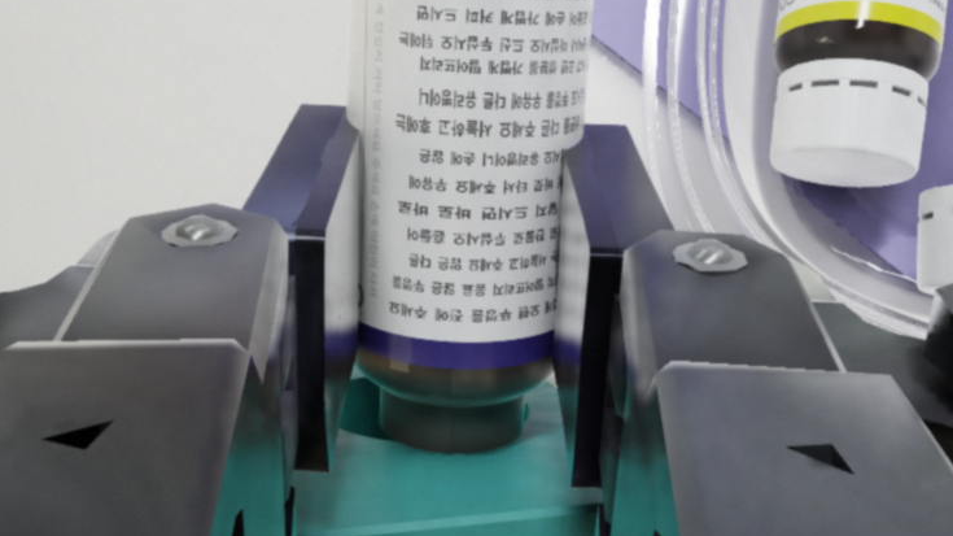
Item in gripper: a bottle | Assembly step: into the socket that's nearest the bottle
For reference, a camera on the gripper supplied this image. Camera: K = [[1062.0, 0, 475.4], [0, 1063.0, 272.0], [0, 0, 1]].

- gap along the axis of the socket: 1 mm

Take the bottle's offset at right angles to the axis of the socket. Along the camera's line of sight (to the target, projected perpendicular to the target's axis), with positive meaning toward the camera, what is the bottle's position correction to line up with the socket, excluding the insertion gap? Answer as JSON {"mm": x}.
{"mm": -8}

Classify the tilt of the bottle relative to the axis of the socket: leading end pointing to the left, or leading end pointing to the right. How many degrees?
0 degrees

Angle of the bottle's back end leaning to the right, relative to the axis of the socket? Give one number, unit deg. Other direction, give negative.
0
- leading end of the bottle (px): (451, 422)
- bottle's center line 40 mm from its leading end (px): (468, 55)
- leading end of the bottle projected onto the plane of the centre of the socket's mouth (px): (451, 429)

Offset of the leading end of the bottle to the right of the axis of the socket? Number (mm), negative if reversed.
+3
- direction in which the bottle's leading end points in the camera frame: [-0.05, 0.96, 0.27]

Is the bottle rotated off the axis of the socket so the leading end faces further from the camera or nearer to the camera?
further
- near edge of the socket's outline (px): (418, 443)
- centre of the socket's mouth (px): (422, 404)
